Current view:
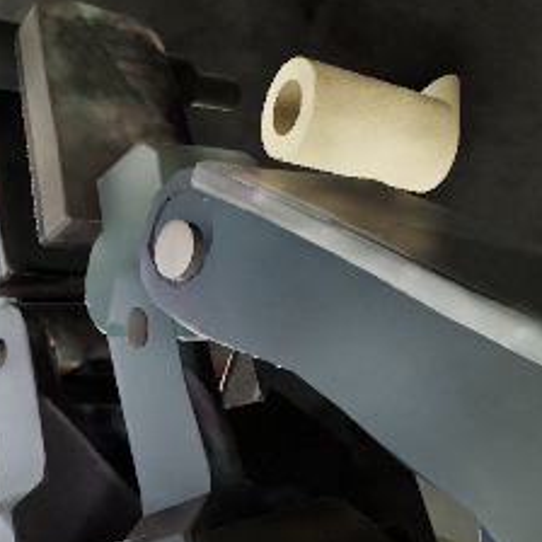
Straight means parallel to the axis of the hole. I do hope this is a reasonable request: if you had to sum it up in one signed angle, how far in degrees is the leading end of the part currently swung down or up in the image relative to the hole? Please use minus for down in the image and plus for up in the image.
+4°
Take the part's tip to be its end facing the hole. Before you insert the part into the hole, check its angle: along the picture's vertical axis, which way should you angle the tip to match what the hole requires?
Down
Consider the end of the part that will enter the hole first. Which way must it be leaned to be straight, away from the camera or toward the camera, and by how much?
Toward the camera, 22°
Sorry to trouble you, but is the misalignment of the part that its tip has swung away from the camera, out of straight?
Yes
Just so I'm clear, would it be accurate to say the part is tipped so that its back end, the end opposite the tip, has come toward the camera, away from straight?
Yes
